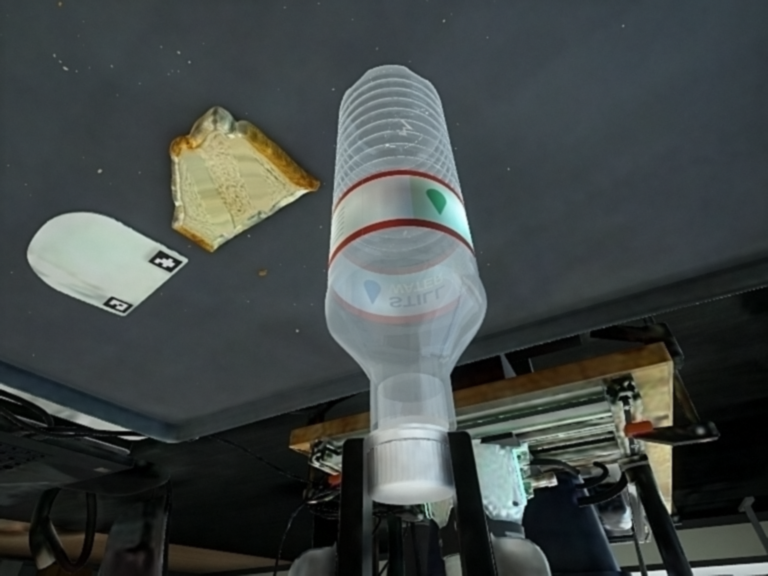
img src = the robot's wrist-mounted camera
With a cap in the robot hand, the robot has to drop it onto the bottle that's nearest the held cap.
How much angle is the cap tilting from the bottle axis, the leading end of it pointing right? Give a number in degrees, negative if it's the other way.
0

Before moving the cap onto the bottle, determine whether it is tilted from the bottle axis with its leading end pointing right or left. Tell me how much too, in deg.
0 degrees
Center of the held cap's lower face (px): (408, 437)
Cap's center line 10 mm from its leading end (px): (410, 472)
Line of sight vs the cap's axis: 72 degrees
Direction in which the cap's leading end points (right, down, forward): [-0.03, -0.79, 0.61]
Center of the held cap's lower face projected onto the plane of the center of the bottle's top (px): (407, 429)
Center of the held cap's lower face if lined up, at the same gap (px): (414, 437)
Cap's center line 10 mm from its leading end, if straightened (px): (410, 472)
